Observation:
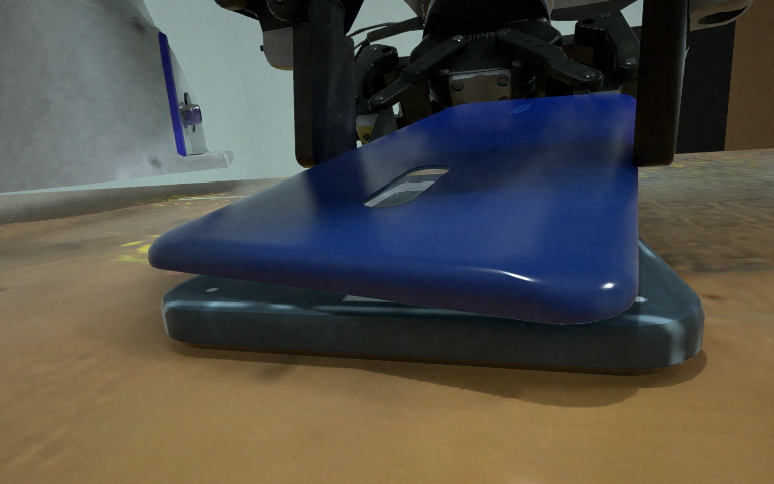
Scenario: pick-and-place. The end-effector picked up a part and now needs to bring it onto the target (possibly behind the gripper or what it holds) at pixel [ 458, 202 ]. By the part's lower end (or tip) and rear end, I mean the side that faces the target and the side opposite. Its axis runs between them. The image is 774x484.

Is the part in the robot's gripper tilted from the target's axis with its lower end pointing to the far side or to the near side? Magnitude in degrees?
far side, 8°
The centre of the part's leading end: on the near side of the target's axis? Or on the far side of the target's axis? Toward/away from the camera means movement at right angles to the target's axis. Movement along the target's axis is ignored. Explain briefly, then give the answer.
Lower end at [480, 152], target at [458, 202]
Gap along the axis ≈ 14.5 mm
Pushed straight on, it lands at [481, 202]
Its miss has a component of 1.7 px to the near side
Scale that way ≈ 0.56 px/mm
Offset = 1.7 / 0.56 = 3.0 mm
=> near side
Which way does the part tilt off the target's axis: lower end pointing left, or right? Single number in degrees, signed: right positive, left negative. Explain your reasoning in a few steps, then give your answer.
Lower end at [480, 152]
10 mm back along its center line: [478, 116]
If it were straight, that would be at [478, 116]
The difference has a component of 0.6 px left
At about 3.67 px/mm, that's 0.6 / 3.67 = 0.2 mm
Its rear end leans asin(0.2 / 10) = 1° that way, so its lower end points right
=> 1
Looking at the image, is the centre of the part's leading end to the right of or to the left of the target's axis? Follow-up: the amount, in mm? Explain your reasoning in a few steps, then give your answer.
Lower end at [480, 152], target at [458, 202]
Gap along the axis ≈ 14.5 mm
Pushed straight on, it lands at [481, 202]
Its miss has a component of 23.2 px right
Scale that way ≈ 3.42 px/mm
Offset = 23.2 / 3.42 = 6.8 mm
=> right, 6.8 mm
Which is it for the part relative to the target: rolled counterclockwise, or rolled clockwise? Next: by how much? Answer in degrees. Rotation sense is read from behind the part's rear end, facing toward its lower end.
clockwise, 11°
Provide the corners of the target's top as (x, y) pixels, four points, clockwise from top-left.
[124, 305], [399, 175], [572, 166], [743, 327]
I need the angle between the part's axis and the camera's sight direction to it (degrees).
78°
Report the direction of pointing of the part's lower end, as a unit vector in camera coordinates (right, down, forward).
[0.12, 0.92, 0.37]
